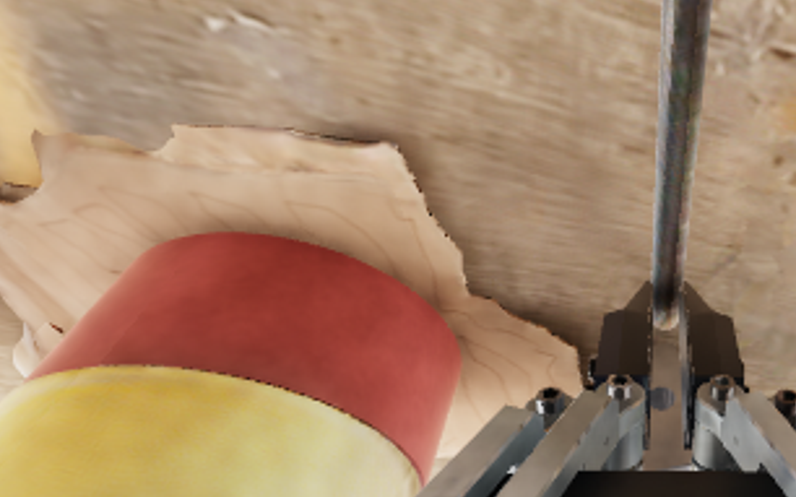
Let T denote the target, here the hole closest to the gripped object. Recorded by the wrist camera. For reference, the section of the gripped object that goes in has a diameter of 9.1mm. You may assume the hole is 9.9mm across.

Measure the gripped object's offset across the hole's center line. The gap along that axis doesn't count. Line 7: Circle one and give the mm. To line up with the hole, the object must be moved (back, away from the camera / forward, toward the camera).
Forward, toward the camera, 5 mm

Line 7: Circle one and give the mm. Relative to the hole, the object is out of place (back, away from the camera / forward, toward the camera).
Back, away from the camera, 5 mm

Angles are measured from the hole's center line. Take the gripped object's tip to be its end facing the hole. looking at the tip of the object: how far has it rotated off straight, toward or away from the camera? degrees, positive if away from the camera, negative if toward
+7.6°

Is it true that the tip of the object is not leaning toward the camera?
Yes

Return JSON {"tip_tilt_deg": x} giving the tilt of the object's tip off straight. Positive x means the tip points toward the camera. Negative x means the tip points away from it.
{"tip_tilt_deg": -7.6}
